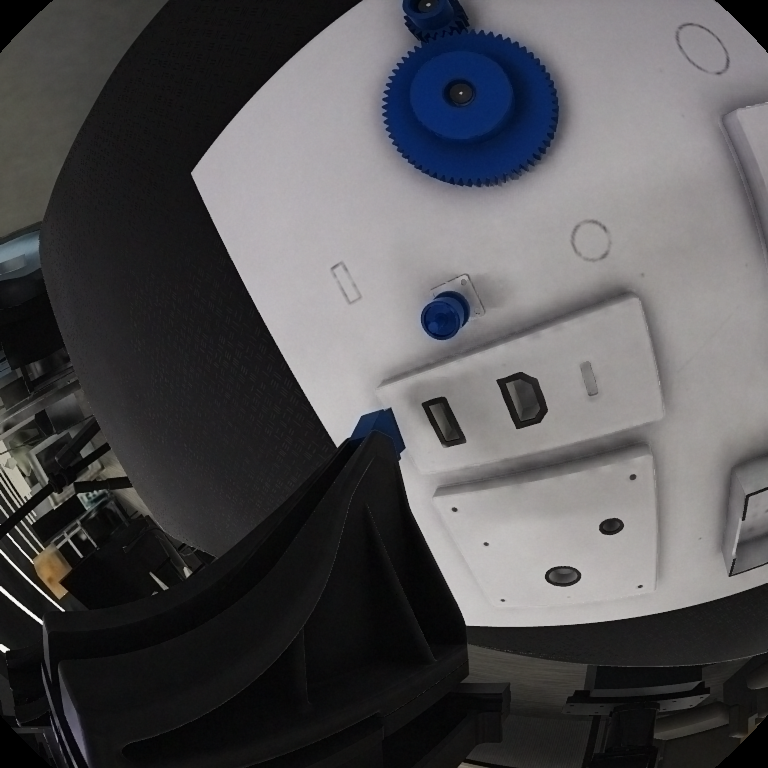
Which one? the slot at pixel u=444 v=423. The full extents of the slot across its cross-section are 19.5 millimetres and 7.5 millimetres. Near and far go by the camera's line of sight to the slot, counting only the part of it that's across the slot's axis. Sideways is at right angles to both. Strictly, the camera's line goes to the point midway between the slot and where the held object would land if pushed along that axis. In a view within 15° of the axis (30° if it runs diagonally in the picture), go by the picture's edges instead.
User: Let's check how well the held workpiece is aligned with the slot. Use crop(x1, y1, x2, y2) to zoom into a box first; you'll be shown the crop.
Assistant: crop(310, 290, 500, 480)
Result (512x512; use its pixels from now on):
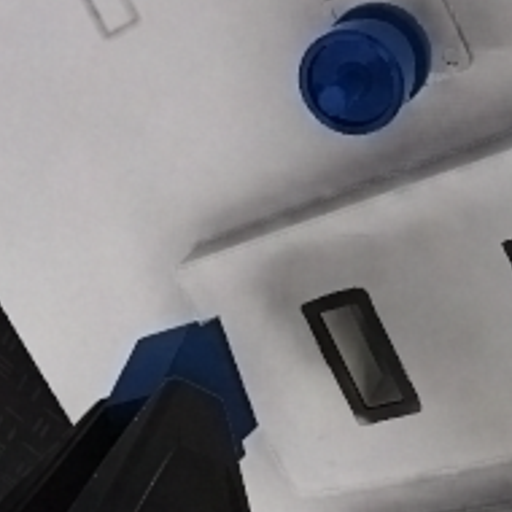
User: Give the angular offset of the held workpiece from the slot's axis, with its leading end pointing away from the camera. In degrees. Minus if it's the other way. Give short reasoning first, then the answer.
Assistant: Leading end at [221, 376]
10 mm back along its center line: [193, 396]
If it were straight, that would be at [193, 412]
The difference has a component of 11.6 px closer to the camera
At about 4.9 px/mm, that's 11.6 / 4.9 = 2.4 mm
Its tail end leans asin(2.4 / 10) = 14° that way, so its leading end points farther from the camera
Answer: 14
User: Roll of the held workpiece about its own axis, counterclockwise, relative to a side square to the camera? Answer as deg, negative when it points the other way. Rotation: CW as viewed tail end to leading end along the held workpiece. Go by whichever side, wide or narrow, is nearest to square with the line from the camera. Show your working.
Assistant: Across its leading end, its midline runs from [201, 321] to [240, 430]
Square to the camera, that would run from [186, 329] to [256, 423]
So it's rolled about 19° clockwise
Answer: -19
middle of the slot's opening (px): [361, 358]
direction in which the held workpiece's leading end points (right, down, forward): [0.42, -0.18, 0.89]
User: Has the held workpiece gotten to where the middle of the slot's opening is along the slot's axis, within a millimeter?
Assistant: no
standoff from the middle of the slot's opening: 14.6 mm
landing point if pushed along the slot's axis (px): [256, 329]
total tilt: 15°
